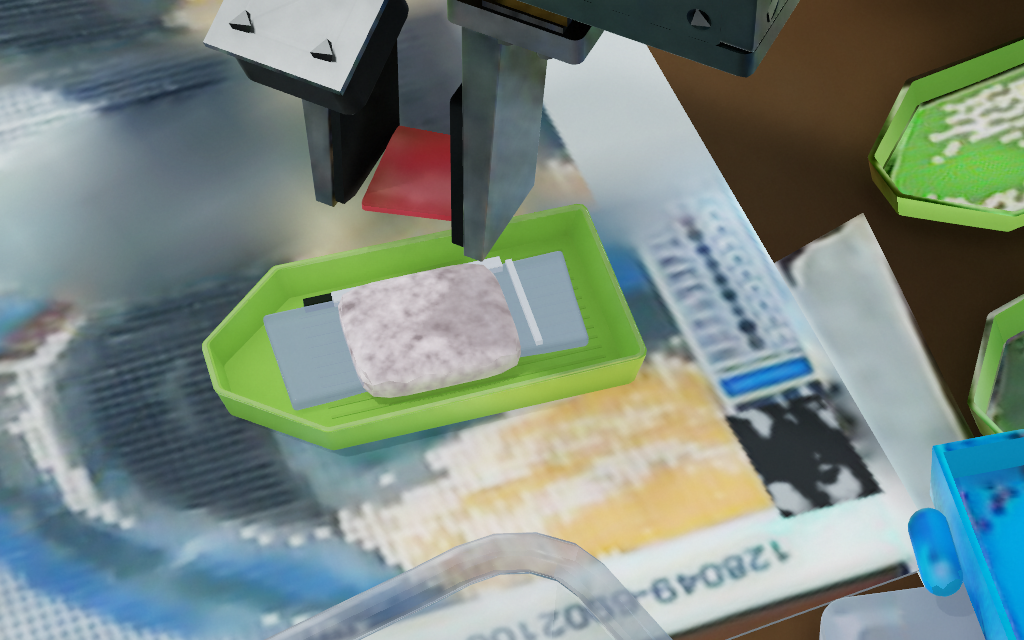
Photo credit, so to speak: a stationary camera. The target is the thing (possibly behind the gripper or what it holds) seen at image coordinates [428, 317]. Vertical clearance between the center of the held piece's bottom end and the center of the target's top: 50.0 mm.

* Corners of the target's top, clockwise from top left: (339, 286), (484, 256), (519, 348), (370, 380)
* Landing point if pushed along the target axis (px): (440, 345)

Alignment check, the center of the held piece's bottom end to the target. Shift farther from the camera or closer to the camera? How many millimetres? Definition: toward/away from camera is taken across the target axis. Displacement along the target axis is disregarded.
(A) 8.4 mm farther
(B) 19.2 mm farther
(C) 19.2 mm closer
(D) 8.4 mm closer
A
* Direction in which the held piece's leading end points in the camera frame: [-0.01, 0.67, 0.74]
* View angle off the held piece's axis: 45°
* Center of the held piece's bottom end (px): (431, 180)

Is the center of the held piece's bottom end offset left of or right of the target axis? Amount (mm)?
2.2 mm right

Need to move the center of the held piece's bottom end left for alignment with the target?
Yes
